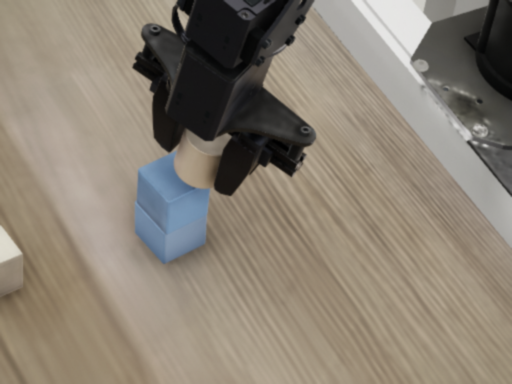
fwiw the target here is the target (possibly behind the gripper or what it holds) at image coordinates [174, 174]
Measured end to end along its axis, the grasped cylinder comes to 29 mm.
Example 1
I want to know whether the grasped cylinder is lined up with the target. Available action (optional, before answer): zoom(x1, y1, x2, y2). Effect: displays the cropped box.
zoom(80, 60, 310, 290)
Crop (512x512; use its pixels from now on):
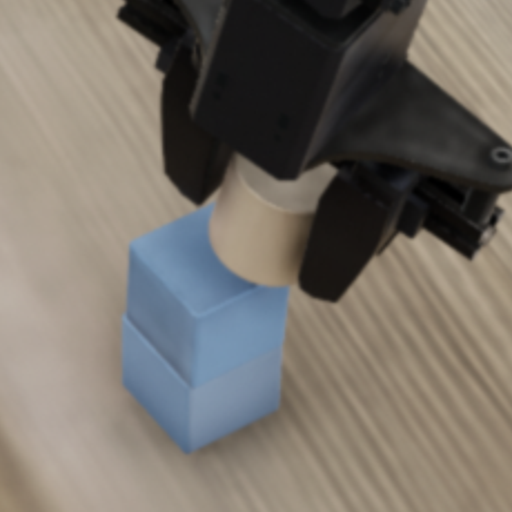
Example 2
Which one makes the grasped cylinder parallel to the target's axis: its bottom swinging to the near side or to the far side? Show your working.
Bottom at (266,239)
20 mm back along its center line: (286,187)
If it were straight, that would be at (271,179)
The difference has a component of 5.9 px to the near side
At about 3.01 px/mm, that's 5.9 / 3.01 = 2.0 mm
Its rear end leans asin(2.0 / 20) = 6° that way, so its bottom points to the far side
Answer: near side
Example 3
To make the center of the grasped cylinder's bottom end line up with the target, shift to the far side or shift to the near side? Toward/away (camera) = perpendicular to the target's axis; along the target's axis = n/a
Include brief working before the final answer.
Bottom at (266,239), target at (210,254)
Gap along the axis ≈ 11.7 mm
Pushed straight on, it lands at (264,273)
Its miss has a component of 15.5 px to the near side
Scale that way ≈ 2.99 px/mm
Offset = 15.5 / 2.99 = 5.2 mm
Answer: far side
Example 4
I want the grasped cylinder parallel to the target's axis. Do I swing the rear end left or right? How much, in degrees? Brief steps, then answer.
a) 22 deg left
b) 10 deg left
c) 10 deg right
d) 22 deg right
Bottom at (266,239)
20 mm back along its center line: (286,187)
If it were straight, that would be at (271,179)
The difference has a component of 14.9 px right
At about 4.3 px/mm, that's 14.9 / 4.3 = 3.5 mm
Its rear end leans asin(3.5 / 20) = 10° that way, so its bottom points left
Answer: b
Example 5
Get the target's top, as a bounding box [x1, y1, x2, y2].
[127, 194, 294, 315]
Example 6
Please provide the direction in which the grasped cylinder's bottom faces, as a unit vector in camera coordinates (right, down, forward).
[-0.25, 0.59, 0.77]
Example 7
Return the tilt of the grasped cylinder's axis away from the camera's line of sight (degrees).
40 deg
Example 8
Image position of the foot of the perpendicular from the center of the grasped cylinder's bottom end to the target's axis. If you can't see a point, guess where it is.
(212,220)
